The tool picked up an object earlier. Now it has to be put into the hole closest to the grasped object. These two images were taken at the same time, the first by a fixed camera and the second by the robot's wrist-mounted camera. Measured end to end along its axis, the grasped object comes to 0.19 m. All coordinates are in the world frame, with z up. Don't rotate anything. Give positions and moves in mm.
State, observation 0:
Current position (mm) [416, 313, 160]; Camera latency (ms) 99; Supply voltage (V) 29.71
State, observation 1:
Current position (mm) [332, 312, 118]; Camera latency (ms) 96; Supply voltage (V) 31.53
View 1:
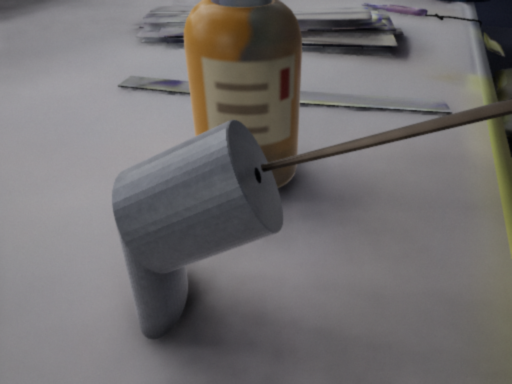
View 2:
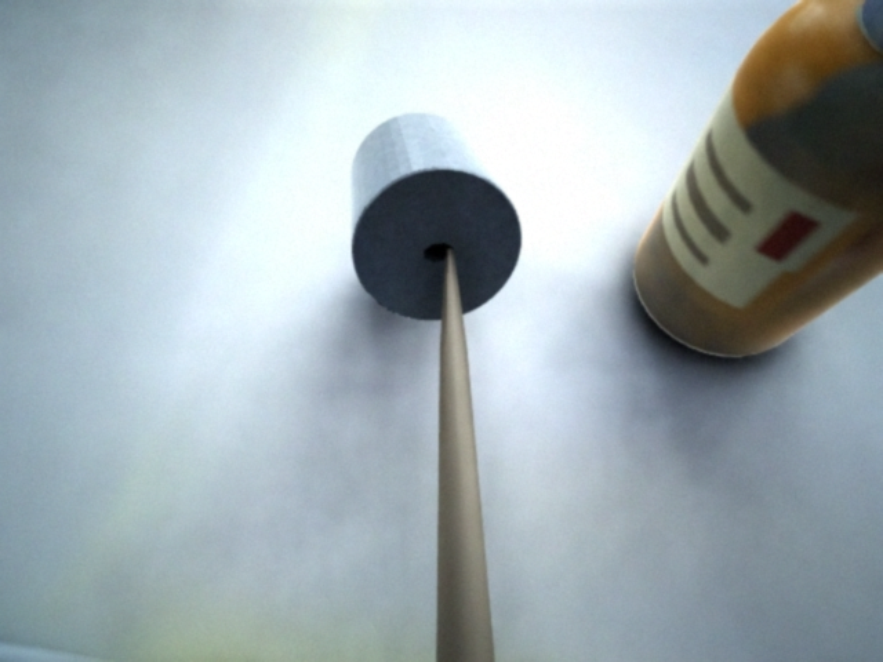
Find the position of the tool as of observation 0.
[416, 313, 160]
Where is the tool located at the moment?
[332, 312, 118]
